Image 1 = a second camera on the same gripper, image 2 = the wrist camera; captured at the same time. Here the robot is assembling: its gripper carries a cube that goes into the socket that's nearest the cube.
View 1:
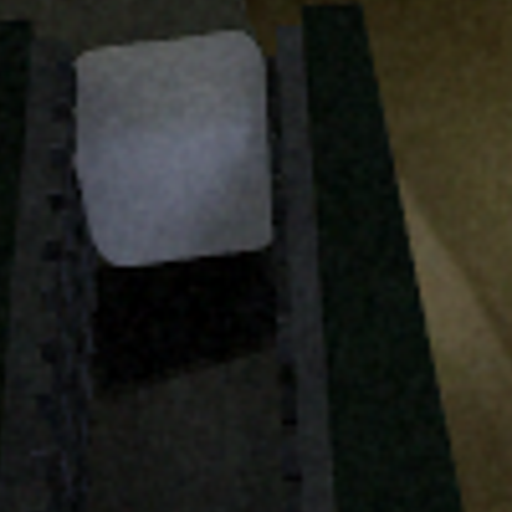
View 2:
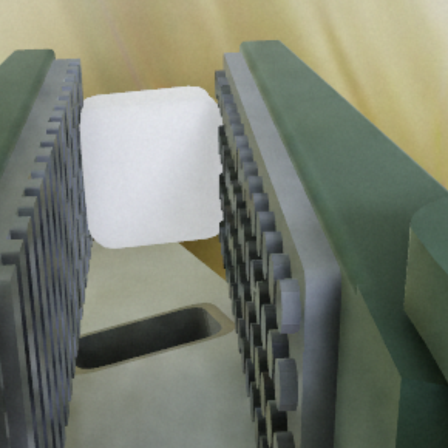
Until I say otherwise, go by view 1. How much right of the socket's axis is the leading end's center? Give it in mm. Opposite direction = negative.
4.1
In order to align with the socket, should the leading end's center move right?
No
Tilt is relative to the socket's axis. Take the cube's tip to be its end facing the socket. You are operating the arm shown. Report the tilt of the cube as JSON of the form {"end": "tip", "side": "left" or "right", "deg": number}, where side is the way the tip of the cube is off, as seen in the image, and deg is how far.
{"end": "tip", "side": "left", "deg": 6.5}
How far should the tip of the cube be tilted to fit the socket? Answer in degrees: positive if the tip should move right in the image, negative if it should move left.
+6.5°
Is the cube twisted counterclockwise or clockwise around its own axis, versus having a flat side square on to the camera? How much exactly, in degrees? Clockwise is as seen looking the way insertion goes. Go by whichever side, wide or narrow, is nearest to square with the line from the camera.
Clockwise, 1.9°
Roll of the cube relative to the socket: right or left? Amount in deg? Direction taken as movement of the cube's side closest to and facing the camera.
Left, 5.3°
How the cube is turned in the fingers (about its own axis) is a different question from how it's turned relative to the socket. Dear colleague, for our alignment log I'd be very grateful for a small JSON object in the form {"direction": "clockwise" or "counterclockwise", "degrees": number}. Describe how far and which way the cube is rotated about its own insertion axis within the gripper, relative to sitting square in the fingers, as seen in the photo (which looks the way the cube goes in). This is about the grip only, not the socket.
{"direction": "counterclockwise", "degrees": 5.6}
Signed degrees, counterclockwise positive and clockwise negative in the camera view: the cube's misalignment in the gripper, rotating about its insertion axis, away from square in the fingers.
5.6°
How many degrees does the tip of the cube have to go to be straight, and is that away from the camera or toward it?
7.7°, toward the camera
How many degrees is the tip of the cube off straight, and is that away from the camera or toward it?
7.7°, away from the camera
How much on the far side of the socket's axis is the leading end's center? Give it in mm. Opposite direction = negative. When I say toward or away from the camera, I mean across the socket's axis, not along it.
-2.9
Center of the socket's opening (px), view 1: [173, 304]
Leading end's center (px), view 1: [188, 212]
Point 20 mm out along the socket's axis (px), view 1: [112, 147]
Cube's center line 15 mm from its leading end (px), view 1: [167, 92]
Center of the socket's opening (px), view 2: [143, 336]
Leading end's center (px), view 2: [157, 233]
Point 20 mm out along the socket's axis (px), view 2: [104, 180]
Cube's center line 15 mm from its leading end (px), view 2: [146, 106]
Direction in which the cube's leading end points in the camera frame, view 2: [0.08, 0.91, 0.41]
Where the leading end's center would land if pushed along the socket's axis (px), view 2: [180, 332]
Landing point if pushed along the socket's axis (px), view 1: [223, 309]
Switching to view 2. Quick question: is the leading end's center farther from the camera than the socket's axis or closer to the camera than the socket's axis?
Closer
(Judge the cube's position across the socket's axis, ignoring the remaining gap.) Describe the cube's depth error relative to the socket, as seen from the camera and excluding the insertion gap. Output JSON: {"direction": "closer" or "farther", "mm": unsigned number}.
{"direction": "closer", "mm": 2.0}
